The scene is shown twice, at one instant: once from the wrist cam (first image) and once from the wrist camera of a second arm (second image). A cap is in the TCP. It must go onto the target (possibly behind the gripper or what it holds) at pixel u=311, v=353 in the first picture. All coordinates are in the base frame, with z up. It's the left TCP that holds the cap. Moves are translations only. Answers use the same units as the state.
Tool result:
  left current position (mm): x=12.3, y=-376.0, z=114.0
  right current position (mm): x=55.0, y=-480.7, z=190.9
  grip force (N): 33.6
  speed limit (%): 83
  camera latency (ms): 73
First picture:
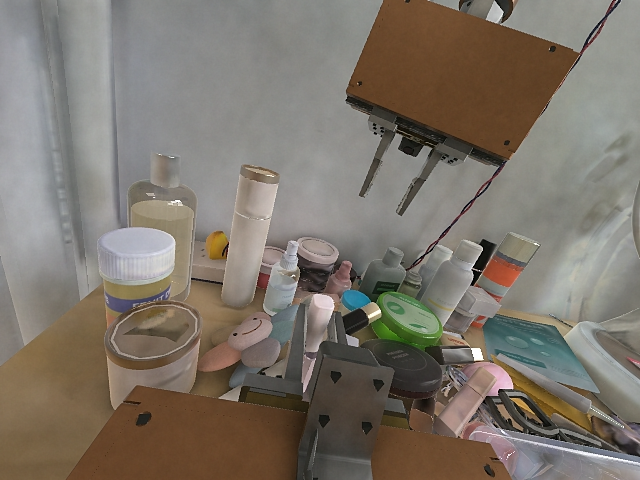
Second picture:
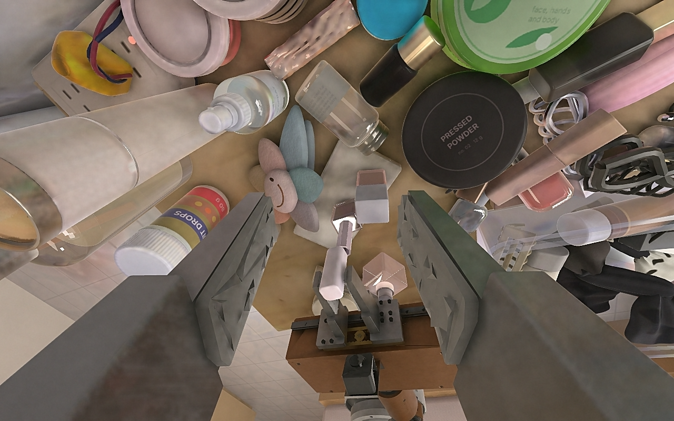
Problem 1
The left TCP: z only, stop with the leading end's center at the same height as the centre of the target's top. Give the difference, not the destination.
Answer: x=0.0, y=0.0, z=-5.2

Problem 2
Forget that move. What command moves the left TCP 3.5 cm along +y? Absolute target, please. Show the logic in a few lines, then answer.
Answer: Now at x=12.3, y=-376.0, z=114.0
Move by x=0.0, y=35.0, z=0.0
x: 12.3 + 0.0 = 12.3
y: -376.0 + 35.0 = -341.0
z: 114.0 + 0.0 = 114.0
So: x=12.3, y=-341.0, z=114.0
